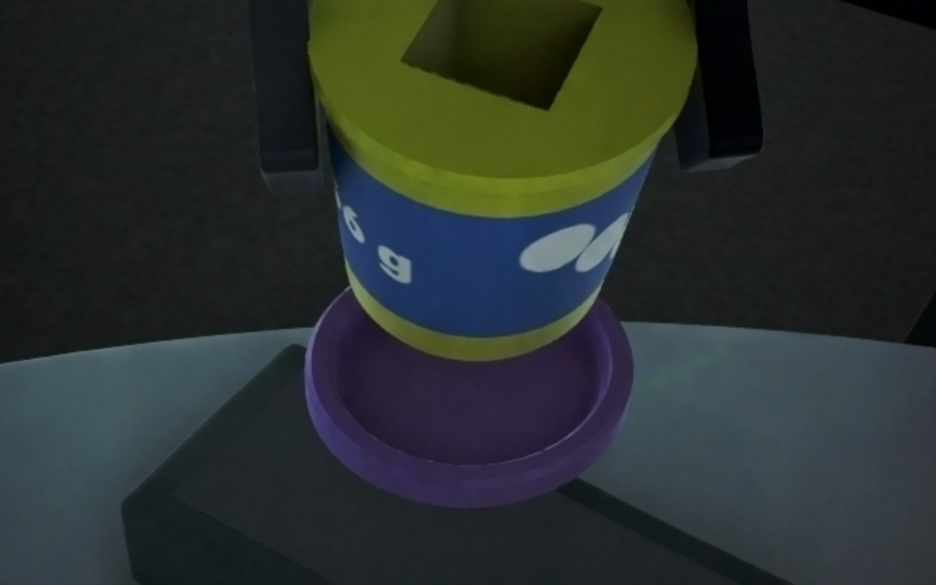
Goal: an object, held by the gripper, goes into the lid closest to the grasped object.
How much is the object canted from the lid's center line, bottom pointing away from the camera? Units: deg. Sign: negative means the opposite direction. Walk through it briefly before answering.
If it were straight, the object would be seen about 47° from end-on
It's seen about 38° from end-on
Its rear end leans 47 - 38 = 9° nearer to the camera, so its bottom points further from the camera
Answer: 9
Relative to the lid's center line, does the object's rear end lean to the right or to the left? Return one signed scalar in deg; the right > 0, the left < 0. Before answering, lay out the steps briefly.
Bottom at [475, 259]
30 mm back along its center line: [488, 117]
If it were straight, that would be at [482, 93]
The difference has a component of 7.4 px to the right
At about 7.59 px/mm, that's 7.4 / 7.59 = 1.0 mm
Its rear end leans asin(1.0 / 30) = 2° that way, so its bottom points to the left
Answer: 2
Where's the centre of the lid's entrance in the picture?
[469, 355]
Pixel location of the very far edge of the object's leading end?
[480, 161]
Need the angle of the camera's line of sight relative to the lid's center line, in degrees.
44
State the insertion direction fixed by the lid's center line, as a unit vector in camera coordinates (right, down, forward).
[-0.03, 0.72, 0.70]
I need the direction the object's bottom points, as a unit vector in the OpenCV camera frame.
[-0.06, 0.60, 0.80]
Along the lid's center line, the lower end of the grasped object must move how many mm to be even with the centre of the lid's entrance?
20.9 mm
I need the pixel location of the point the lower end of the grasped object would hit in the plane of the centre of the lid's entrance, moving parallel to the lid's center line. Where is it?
[471, 357]
